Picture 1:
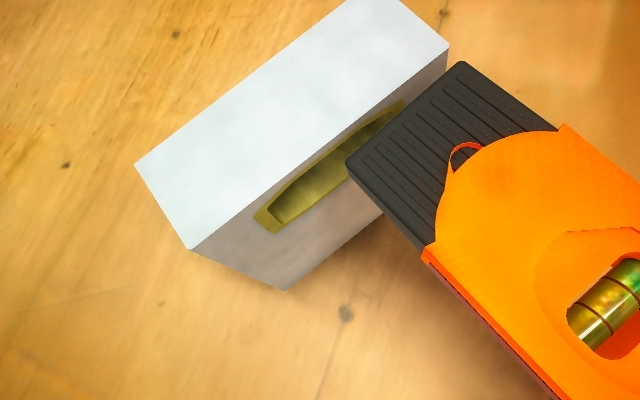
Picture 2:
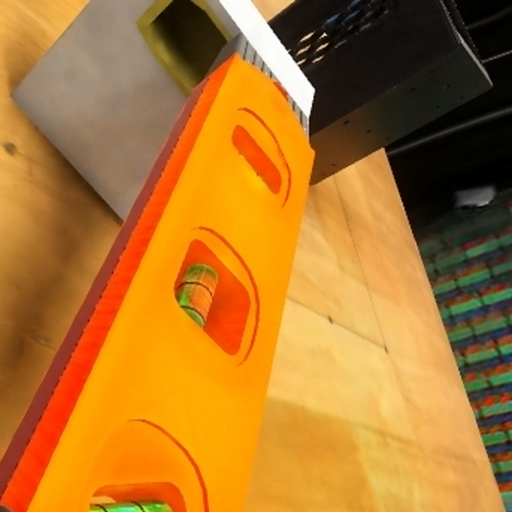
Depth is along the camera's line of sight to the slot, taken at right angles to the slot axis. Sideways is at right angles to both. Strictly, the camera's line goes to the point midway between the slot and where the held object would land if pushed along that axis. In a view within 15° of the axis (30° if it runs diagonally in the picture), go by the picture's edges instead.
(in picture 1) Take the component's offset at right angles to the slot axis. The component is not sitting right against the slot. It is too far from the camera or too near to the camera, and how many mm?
Too near to the camera, by 10 mm.

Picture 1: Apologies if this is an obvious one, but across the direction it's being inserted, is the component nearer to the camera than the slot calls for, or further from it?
nearer

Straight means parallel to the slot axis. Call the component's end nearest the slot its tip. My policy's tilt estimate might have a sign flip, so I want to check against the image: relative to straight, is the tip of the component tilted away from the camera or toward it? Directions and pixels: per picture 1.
The tip is tilted toward the camera.

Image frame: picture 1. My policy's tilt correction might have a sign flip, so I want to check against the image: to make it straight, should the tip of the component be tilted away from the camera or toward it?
The tip should be tilted away from the camera.

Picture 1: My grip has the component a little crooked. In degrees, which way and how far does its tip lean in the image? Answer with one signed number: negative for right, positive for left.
2°

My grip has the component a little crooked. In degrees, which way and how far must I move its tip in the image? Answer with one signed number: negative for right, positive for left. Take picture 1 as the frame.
-2°

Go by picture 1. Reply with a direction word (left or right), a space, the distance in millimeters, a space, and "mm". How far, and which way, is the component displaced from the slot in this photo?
right 23 mm

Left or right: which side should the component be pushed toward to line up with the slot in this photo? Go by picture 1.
left

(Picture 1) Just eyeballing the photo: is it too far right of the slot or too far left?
It's too far right.
